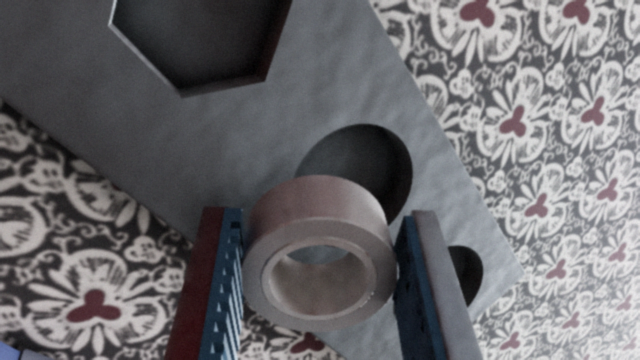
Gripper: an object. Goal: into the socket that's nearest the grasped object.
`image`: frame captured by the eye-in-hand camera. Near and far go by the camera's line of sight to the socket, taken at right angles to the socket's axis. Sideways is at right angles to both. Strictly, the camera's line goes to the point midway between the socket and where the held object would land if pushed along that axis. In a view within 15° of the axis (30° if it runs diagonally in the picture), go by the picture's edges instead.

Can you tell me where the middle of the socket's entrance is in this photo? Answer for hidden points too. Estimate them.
(354, 189)
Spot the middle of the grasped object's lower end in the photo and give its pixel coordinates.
(316, 233)
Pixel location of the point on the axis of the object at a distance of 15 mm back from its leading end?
(318, 271)
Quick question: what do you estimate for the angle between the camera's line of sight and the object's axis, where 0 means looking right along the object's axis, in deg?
40.0°
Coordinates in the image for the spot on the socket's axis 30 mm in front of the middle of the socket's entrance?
(404, 236)
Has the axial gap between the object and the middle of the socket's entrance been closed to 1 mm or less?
No
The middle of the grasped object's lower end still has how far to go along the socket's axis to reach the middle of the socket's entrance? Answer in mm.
14 mm
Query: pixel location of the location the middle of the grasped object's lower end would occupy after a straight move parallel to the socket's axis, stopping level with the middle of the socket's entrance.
(301, 210)
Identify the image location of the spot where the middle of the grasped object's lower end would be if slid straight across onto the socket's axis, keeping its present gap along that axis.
(374, 208)
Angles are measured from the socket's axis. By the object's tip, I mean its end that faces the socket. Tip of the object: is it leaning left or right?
Right.
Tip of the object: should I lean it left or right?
Left.
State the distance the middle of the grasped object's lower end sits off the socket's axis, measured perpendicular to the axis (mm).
19 mm
